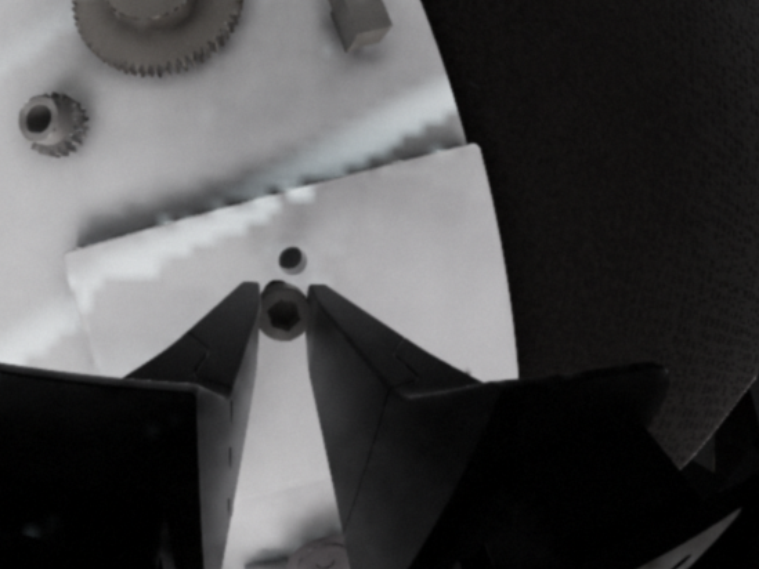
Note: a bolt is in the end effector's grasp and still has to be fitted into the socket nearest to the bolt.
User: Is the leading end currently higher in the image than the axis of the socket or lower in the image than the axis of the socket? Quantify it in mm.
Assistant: Lower, 8 mm

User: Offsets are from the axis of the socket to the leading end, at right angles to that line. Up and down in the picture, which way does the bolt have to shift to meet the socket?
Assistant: Up

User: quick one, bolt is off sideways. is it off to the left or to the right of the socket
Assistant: to the left

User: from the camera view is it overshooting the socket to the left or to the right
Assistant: to the left

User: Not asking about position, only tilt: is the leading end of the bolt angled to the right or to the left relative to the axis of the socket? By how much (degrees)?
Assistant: Right, 1°
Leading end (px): (276, 293)
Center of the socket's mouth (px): (293, 260)
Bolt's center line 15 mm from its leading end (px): (280, 303)
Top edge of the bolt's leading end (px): (277, 279)

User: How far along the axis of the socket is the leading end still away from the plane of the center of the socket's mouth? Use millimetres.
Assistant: Unclear when looking along the axis: probably 10 to 26 mm. A side view would settle it.
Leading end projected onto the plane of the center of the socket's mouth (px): (273, 285)
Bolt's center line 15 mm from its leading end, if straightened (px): (280, 304)
